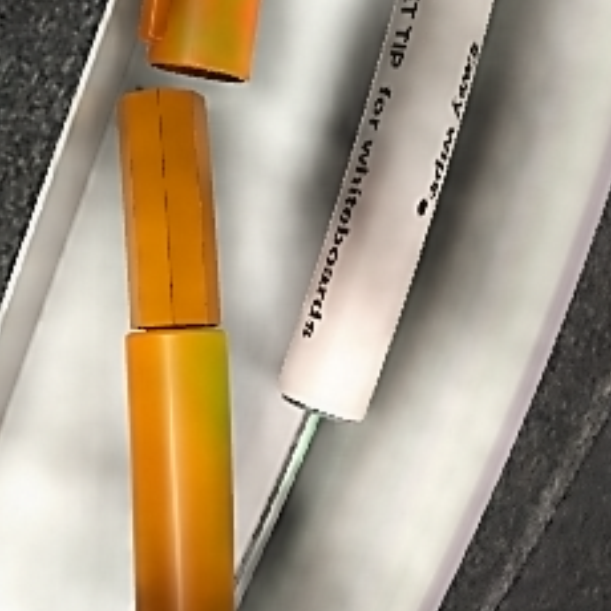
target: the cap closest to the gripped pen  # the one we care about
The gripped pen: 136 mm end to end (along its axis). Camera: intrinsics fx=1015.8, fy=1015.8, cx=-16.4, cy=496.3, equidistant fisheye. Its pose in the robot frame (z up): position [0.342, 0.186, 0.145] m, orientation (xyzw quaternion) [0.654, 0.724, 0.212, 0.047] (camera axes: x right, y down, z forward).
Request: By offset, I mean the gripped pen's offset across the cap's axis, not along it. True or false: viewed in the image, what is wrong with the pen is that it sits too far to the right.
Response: False
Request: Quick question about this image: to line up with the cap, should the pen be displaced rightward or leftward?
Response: It should be displaced rightward.
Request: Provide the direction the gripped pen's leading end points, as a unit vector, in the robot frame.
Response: [-0.95, -0.13, -0.27]
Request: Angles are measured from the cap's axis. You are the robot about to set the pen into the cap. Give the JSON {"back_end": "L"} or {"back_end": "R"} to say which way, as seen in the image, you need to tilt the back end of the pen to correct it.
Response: {"back_end": "L"}
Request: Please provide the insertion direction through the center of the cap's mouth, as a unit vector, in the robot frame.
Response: [-1.00, 0.00, 0.00]
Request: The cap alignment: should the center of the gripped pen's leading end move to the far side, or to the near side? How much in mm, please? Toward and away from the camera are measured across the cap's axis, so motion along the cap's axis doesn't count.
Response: Unclear from this view: somewhere between 17 mm to the near side and 2 mm to the far side. A closer look or another angle would help.
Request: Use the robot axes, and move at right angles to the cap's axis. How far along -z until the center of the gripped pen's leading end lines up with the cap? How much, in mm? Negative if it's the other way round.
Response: -3
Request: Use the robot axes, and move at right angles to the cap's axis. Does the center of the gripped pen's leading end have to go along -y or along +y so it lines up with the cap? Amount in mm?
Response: +y, 4 mm
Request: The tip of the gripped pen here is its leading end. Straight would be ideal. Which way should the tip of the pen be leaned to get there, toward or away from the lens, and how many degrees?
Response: Toward the lens, 11.9°
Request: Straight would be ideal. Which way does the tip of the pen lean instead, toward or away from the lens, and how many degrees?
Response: Away from the lens, 11.9°
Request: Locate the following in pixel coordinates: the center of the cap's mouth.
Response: (197, 73)
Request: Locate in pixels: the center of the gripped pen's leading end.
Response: (160, 99)
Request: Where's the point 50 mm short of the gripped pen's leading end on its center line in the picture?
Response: (179, 422)
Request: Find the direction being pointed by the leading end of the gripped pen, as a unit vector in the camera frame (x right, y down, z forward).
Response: [-0.05, -0.99, -0.12]
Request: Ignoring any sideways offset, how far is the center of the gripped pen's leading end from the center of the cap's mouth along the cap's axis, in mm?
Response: 5 mm
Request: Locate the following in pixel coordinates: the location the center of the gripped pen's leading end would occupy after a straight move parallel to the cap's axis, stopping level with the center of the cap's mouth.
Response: (165, 67)
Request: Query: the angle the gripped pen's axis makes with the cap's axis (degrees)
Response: 17.6 deg
